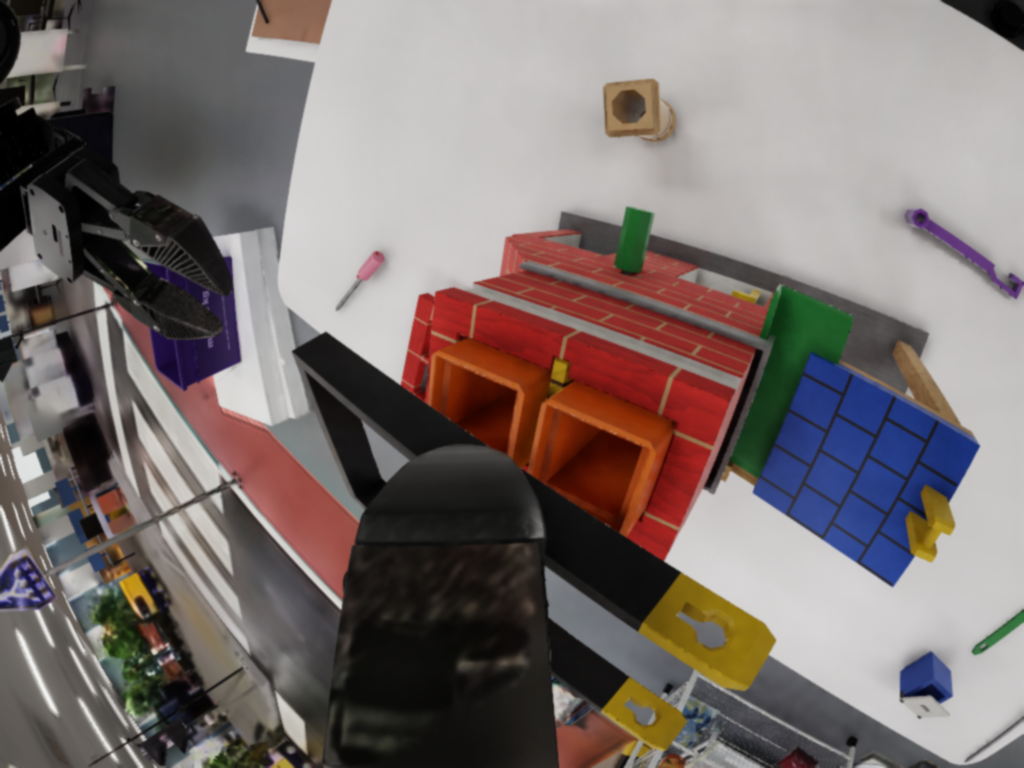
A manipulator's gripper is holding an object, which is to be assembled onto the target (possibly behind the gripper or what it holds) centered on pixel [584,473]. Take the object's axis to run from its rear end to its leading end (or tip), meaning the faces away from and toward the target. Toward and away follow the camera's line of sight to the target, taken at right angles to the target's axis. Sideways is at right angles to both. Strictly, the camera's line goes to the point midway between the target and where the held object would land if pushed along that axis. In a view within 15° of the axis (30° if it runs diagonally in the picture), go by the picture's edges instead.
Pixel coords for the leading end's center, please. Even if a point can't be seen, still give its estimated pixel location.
(498, 531)
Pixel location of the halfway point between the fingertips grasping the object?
(487, 492)
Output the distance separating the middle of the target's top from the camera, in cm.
17.3 cm
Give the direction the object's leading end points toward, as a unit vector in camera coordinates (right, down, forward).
[0.68, -0.50, 0.54]
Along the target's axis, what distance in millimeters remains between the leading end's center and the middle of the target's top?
37.5 mm
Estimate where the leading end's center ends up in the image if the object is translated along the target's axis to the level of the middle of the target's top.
(559, 476)
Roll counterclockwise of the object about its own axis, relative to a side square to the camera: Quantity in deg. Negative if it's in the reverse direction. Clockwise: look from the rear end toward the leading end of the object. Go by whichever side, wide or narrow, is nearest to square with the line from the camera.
27
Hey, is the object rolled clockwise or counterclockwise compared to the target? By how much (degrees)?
0°
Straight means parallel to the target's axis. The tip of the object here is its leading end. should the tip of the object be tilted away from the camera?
yes
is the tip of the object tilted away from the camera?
no
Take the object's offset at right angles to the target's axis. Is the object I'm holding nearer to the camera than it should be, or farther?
It's farther than it should be.
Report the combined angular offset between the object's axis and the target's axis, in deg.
20
